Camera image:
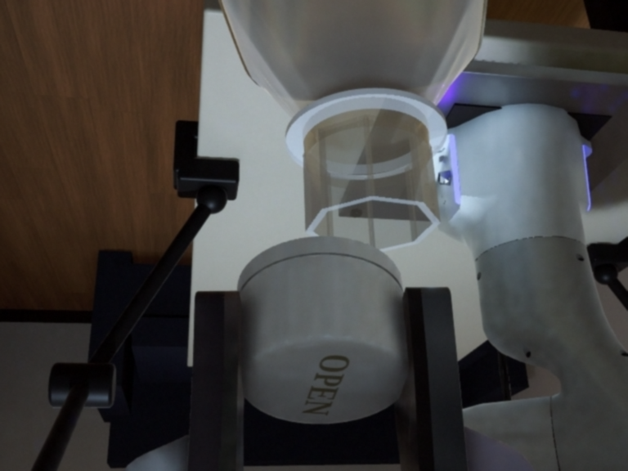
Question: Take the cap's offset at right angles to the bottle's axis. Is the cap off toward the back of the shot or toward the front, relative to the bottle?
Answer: Toward the back

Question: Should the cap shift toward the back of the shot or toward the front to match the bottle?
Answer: Toward the front

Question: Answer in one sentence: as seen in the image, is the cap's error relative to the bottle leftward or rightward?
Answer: Its error is leftward.

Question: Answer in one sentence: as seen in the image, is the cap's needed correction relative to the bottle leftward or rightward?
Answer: Its needed correction is rightward.

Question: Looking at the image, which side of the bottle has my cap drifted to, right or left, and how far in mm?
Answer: Left, 10.7 mm

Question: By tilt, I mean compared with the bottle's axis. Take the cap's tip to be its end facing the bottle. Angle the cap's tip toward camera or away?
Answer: toward

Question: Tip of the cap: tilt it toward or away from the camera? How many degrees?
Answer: Toward, 17°
